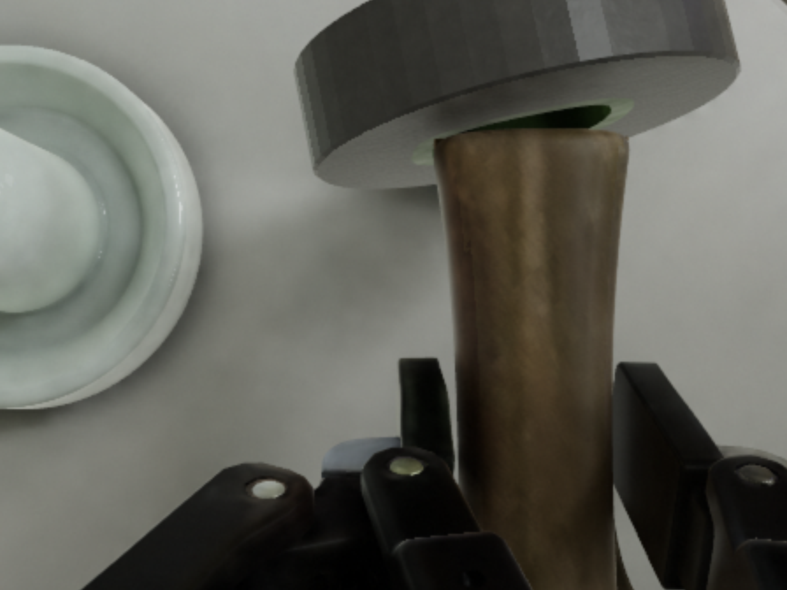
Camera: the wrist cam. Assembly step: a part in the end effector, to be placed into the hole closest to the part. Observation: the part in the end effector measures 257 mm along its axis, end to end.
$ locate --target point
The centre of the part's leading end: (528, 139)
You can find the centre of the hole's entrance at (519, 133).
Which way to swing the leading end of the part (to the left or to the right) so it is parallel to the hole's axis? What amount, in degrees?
Left, 10.7°
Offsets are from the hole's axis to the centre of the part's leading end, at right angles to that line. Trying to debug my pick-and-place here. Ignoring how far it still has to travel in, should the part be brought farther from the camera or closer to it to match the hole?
Farther
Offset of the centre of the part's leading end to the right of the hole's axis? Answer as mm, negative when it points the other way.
1.5
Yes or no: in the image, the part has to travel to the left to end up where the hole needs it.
Yes
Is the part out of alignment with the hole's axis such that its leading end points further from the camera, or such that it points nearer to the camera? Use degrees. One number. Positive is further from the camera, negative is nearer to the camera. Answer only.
-0.5
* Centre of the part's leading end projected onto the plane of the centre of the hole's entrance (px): (522, 108)
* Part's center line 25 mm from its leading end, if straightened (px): (559, 277)
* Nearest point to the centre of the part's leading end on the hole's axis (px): (525, 161)
